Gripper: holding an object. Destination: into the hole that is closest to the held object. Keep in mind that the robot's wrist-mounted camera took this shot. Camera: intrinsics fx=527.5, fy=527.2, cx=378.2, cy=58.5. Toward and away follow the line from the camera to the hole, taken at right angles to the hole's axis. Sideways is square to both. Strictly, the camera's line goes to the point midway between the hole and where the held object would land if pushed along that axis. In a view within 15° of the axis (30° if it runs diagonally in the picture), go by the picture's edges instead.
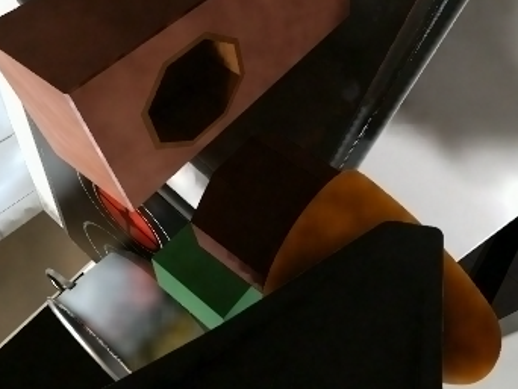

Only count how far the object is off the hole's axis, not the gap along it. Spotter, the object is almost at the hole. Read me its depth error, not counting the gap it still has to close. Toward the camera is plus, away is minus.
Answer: +5.7 mm
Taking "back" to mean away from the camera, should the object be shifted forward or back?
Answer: back
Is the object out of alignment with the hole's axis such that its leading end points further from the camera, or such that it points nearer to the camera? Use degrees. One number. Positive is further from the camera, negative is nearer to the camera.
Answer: -1
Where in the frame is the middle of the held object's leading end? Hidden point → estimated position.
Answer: [239, 186]
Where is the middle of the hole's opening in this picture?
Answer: [198, 92]
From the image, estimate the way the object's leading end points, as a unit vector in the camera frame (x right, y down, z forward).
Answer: [-0.84, -0.42, 0.35]
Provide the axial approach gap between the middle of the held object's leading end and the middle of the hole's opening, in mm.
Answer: 30.3
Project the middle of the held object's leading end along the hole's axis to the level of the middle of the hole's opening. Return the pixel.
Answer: [154, 130]
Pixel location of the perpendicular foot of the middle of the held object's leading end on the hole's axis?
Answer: [280, 141]
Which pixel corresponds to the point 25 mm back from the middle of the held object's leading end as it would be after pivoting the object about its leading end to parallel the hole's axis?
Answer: [320, 240]
